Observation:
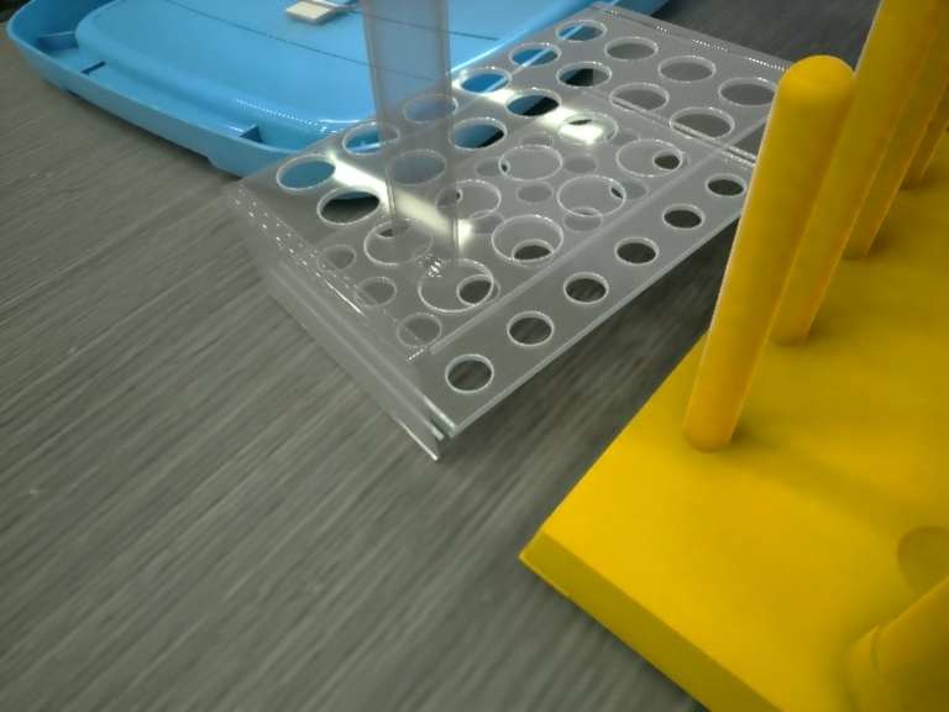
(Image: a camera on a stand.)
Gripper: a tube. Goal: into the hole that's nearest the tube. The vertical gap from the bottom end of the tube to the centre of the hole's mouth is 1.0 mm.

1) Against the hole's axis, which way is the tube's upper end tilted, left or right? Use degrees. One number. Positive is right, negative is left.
+4
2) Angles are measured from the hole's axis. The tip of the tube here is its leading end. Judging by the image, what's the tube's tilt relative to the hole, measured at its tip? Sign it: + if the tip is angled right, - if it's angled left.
-4°
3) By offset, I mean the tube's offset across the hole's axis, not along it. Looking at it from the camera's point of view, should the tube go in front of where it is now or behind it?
front
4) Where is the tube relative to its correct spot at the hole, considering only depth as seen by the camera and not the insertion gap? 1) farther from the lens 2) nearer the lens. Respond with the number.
1
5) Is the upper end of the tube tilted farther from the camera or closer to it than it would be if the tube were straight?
farther
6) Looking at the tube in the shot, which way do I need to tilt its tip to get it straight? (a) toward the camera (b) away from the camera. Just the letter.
b
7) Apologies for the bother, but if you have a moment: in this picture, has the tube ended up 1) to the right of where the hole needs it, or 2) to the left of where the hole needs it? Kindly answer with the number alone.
2
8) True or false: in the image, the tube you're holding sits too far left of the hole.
True
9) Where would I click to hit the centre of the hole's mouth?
(455, 283)
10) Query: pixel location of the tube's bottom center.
(430, 279)
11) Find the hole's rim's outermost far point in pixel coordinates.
(451, 260)
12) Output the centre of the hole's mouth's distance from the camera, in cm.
12.2 cm
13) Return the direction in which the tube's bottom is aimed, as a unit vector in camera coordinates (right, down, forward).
[0.02, 0.69, 0.73]
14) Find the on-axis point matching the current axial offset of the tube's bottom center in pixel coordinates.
(455, 279)
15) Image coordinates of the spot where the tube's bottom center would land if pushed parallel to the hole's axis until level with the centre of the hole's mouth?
(430, 283)
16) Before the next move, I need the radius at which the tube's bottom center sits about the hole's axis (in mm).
5 mm
